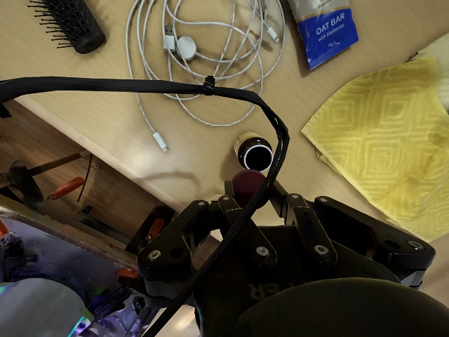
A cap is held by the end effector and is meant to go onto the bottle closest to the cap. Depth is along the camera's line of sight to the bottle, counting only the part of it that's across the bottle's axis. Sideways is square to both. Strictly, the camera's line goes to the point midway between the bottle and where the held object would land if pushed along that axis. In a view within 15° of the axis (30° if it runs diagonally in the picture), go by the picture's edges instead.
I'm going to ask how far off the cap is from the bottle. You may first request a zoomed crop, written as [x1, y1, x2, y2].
[210, 120, 310, 220]
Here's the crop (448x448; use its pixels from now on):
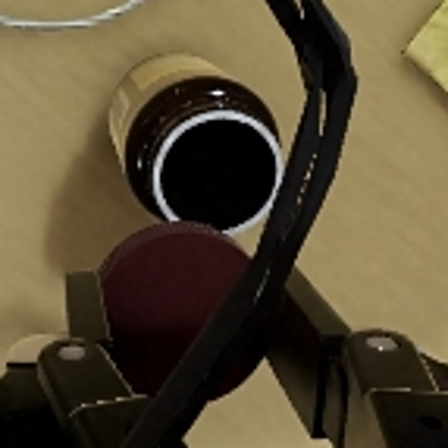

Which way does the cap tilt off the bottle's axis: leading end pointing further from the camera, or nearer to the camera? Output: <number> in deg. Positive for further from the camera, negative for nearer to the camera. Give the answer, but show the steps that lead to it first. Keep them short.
Leading end at (176, 307)
10 mm back along its center line: (184, 322)
If it were straight, that would be at (183, 327)
The difference has a component of 4.0 px nearer to the camera
At about 4.08 px/mm, that's 4.0 / 4.08 = 1.0 mm
Its rear end leans asin(1.0 / 10) = 6° that way, so its leading end points further from the camera
Answer: 6

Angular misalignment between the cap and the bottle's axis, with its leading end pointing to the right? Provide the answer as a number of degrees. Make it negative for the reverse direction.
-4

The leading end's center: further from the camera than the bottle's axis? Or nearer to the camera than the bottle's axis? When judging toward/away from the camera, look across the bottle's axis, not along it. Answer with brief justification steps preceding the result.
Leading end at (176, 307), bottle at (218, 176)
Gap along the axis ≈ 34.4 mm
Pushed straight on, it lands at (156, 252)
Its miss has a component of 38.2 px further from the camera
Scale that way ≈ 3.43 px/mm
Offset = 38.2 / 3.43 = 11.1 mm
Answer: further
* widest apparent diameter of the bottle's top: 134 px
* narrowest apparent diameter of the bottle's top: 123 px
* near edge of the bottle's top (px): (189, 119)
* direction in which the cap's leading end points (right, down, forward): [-0.03, -0.21, 0.98]
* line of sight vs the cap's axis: 22°
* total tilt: 7°
